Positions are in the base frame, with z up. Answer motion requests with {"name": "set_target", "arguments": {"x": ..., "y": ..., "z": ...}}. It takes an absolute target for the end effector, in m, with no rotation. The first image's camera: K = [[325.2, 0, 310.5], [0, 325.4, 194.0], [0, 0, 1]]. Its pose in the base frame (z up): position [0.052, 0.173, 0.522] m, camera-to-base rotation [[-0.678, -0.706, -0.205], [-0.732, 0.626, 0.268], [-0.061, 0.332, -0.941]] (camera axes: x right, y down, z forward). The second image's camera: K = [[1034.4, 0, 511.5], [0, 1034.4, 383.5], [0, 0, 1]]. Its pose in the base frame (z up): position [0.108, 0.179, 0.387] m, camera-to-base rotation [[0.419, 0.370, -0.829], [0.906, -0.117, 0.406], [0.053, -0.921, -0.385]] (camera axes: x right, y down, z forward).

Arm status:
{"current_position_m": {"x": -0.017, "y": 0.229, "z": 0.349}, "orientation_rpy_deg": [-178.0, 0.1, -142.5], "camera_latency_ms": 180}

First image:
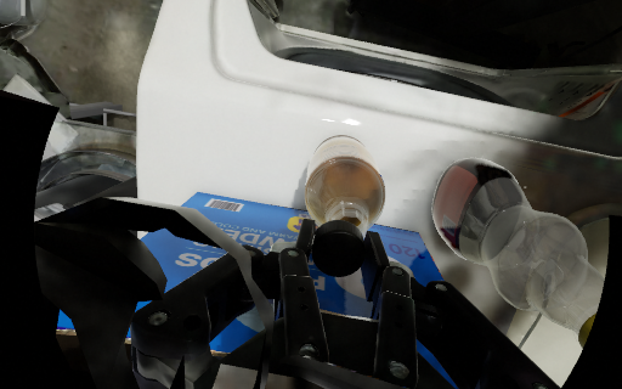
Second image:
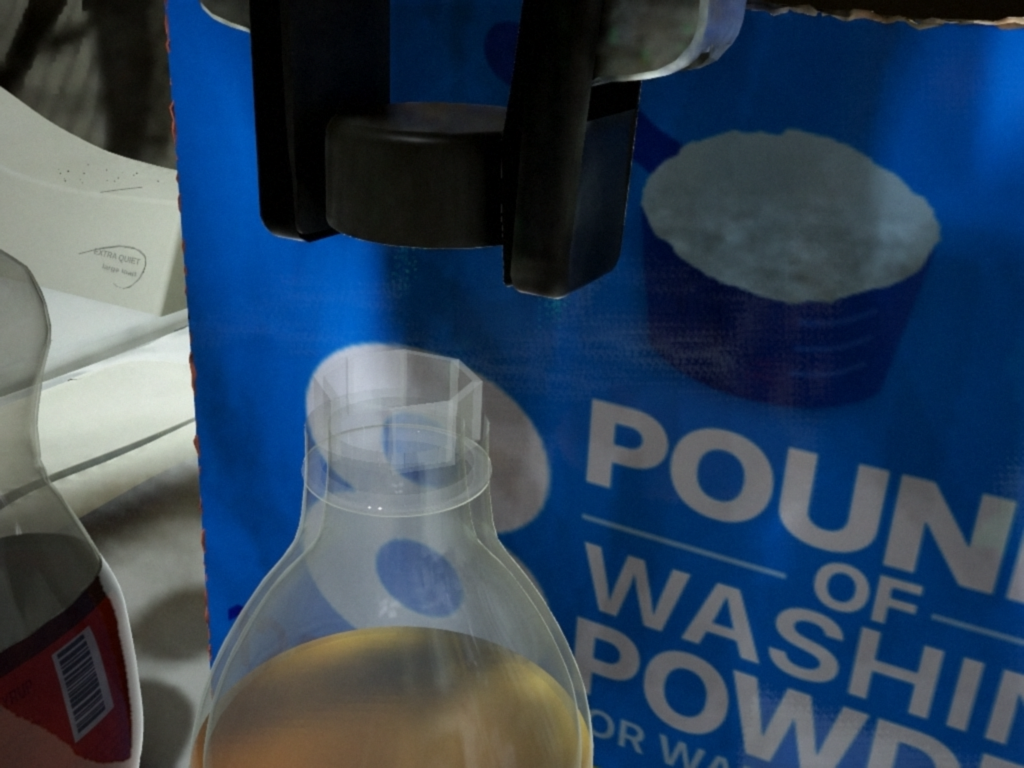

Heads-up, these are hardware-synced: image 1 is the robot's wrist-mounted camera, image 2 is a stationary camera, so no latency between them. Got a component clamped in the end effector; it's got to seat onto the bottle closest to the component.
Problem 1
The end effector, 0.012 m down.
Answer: {"name": "set_target", "arguments": {"x": -0.017, "y": 0.229, "z": 0.337}}
